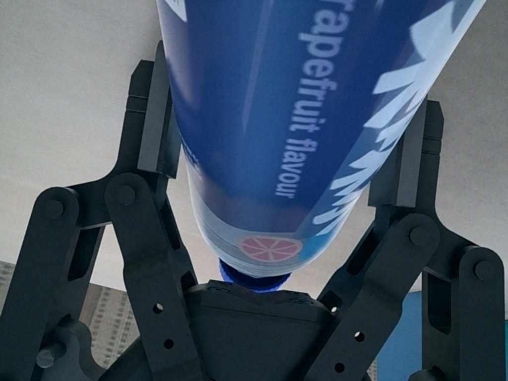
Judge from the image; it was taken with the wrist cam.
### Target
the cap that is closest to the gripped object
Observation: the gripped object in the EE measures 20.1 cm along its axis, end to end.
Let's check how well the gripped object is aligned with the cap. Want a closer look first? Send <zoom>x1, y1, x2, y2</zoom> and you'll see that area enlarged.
<zoom>150, 50, 420, 320</zoom>
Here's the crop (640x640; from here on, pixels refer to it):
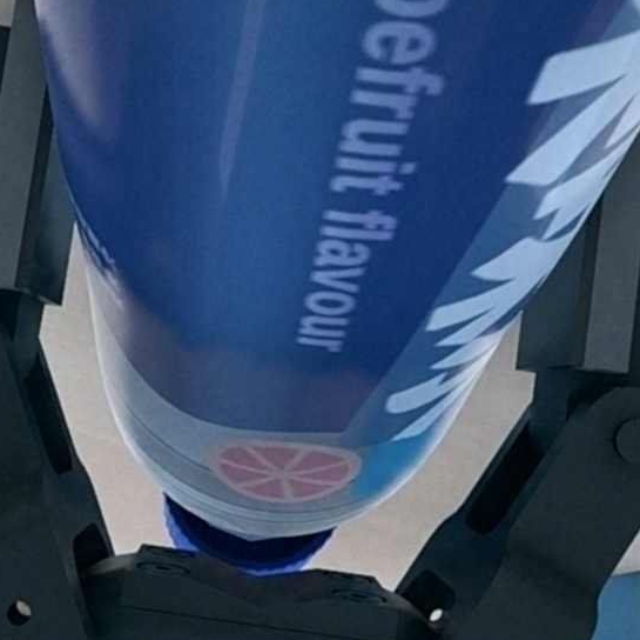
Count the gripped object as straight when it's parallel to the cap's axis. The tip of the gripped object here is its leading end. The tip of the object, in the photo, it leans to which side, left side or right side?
right
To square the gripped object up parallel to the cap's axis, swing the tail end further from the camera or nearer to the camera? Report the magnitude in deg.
further, 1°
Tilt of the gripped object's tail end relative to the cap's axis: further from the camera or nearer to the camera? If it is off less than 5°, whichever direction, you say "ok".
ok
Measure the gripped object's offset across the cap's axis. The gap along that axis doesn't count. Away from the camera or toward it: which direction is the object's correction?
Toward the camera.
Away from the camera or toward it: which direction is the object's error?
Away from the camera.
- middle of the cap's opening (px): (255, 479)
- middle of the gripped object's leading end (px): (258, 462)
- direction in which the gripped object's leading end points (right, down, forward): [-0.06, 0.48, 0.88]
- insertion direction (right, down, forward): [-0.12, 0.48, 0.87]
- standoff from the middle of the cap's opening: 3 mm
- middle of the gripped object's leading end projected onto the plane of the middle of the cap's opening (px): (256, 467)
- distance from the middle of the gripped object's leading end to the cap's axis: 3 mm
